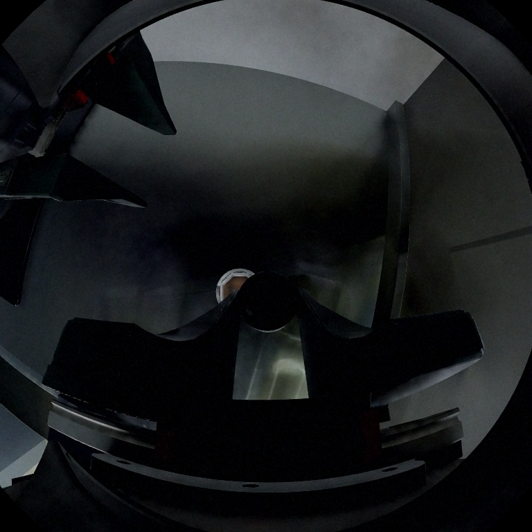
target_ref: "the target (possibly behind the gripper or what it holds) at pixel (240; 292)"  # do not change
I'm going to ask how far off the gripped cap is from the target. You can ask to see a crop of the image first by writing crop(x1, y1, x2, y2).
crop(180, 220, 340, 380)
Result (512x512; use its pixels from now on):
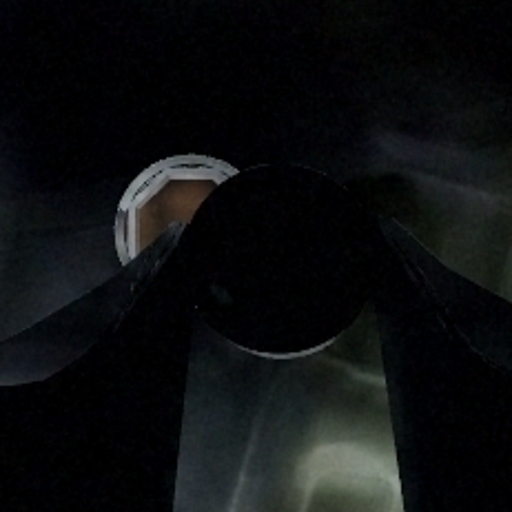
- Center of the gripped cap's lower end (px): [282, 270]
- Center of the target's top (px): [191, 230]
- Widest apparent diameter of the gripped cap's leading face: 176 px
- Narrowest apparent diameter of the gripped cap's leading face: 172 px
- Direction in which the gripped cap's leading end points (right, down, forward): [0.04, 0.31, 0.95]
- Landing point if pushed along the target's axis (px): [271, 266]

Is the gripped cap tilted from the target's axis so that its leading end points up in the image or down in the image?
Down

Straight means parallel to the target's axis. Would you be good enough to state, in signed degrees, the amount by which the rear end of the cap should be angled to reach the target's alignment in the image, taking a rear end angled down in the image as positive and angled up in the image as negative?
+11°

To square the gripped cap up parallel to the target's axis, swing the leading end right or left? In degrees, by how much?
Left, 9 degrees

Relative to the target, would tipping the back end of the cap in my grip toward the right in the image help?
Yes

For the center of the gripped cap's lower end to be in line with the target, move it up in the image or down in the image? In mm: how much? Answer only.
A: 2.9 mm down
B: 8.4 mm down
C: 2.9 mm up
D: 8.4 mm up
D

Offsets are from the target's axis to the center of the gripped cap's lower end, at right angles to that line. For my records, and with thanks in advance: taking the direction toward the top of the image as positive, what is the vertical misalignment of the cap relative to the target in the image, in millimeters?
-8.4 mm
